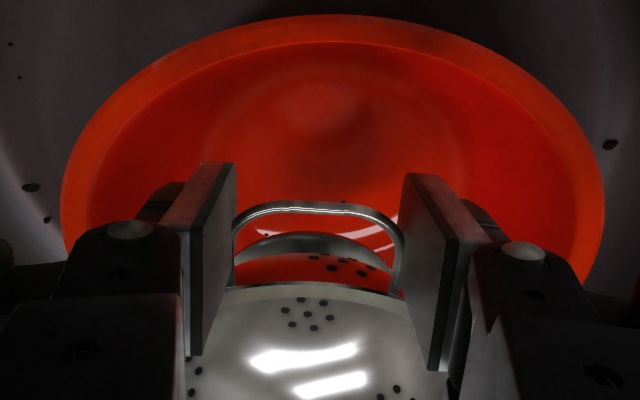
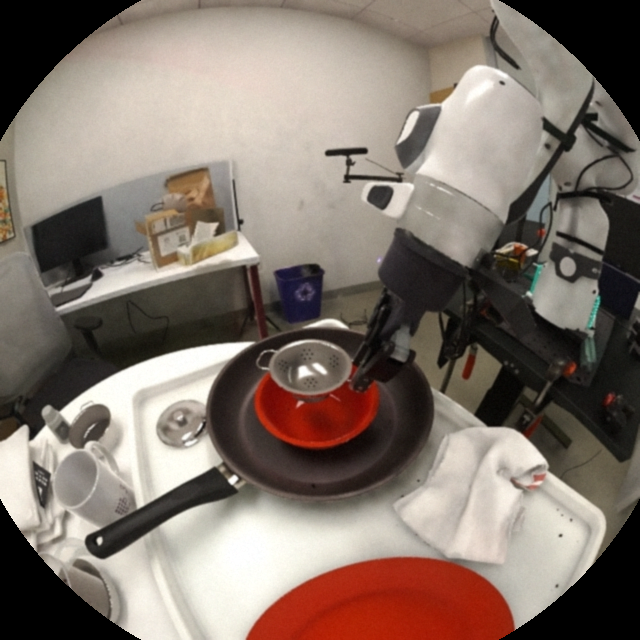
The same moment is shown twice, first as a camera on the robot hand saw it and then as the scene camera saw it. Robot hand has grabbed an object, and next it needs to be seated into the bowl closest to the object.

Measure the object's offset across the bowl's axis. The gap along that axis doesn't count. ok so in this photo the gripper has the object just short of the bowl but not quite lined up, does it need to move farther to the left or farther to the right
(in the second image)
farther to the right

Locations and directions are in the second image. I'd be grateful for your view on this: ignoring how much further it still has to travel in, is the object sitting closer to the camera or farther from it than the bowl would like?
farther

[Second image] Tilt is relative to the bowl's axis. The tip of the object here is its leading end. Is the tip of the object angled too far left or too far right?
Too far left

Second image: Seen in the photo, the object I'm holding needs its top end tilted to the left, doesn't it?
Yes
